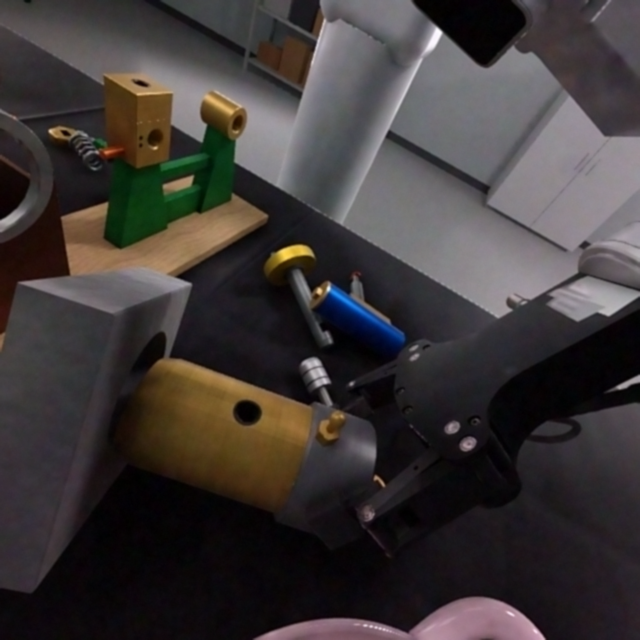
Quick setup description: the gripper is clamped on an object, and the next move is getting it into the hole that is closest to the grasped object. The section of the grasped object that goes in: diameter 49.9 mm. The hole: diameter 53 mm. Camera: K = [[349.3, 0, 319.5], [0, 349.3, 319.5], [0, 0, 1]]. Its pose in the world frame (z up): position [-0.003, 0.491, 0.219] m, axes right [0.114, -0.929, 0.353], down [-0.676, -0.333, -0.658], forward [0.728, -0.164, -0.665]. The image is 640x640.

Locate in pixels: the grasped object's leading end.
(143, 404)

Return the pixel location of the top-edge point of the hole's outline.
(165, 332)

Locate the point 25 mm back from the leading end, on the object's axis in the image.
(195, 422)

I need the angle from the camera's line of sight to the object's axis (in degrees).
75

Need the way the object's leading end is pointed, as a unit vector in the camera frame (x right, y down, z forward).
[-0.93, -0.36, -0.09]

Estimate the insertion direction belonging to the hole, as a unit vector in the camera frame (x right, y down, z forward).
[-0.93, -0.33, -0.16]

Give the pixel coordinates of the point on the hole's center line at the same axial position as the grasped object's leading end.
(146, 389)

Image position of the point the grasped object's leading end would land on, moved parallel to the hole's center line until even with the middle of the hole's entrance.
(138, 402)

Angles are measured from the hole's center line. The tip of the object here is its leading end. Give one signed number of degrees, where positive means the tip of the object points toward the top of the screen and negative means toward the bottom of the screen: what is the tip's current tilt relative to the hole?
3

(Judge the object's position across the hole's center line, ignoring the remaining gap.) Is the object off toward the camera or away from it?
away

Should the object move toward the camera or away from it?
toward

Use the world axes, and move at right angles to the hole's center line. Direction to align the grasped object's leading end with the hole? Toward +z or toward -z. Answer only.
+z

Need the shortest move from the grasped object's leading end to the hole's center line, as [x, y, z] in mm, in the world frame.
[2.0, 0.0, 10.6]

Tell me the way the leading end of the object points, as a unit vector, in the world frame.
[0.07, 1.00, -0.03]

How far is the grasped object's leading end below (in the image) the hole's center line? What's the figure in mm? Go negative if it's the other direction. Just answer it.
+6.7

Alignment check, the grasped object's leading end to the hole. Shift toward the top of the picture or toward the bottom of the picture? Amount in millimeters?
6.7 mm up

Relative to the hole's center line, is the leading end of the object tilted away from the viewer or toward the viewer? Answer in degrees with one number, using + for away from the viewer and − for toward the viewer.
+3

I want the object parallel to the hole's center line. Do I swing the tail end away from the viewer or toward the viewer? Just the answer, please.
Away

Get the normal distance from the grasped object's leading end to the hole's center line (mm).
10.7
